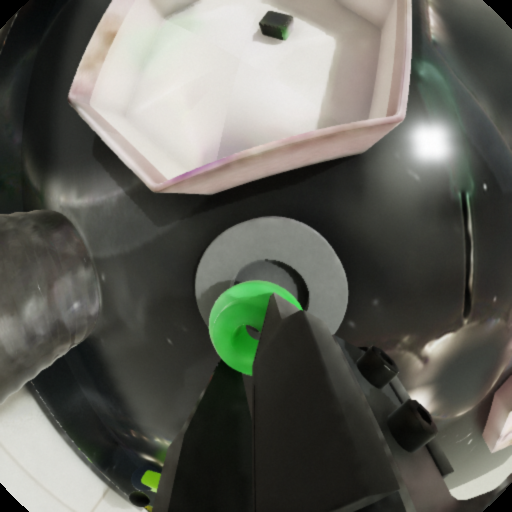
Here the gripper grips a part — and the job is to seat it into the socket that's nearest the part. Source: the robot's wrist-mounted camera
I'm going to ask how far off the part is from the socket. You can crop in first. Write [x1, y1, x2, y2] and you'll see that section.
[180, 230, 340, 390]
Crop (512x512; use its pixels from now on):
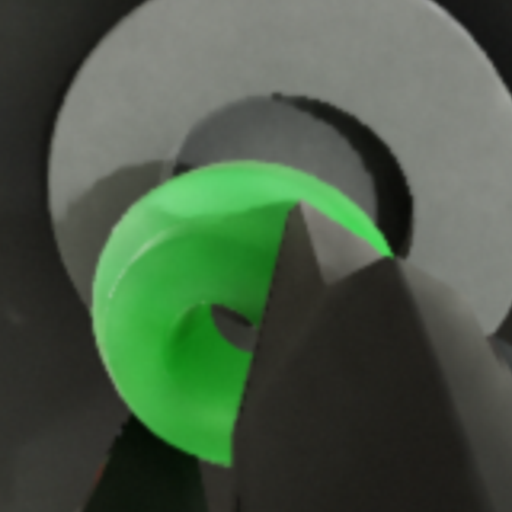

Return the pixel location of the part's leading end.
x=254, y=311

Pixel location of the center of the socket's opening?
x=282, y=221

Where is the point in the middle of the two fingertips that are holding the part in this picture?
x=224, y=318

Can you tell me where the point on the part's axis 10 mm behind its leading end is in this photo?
x=223, y=345

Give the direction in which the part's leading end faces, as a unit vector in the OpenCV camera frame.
[0.30, -0.05, 0.95]

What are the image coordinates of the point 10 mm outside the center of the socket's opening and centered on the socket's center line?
x=270, y=254

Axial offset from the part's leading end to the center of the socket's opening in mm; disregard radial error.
22.7 mm

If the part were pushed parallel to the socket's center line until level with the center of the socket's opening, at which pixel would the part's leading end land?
x=284, y=227

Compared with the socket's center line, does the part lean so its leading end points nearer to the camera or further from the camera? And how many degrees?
7° further

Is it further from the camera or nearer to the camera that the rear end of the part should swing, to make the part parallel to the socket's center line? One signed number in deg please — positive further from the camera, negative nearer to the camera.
7

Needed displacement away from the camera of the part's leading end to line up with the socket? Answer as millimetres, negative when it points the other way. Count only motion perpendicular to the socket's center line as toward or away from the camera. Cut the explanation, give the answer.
-0.6

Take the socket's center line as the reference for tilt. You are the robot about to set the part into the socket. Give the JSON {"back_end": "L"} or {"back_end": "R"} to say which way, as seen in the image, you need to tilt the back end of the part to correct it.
{"back_end": "R"}

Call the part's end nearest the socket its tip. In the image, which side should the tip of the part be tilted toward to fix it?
Left
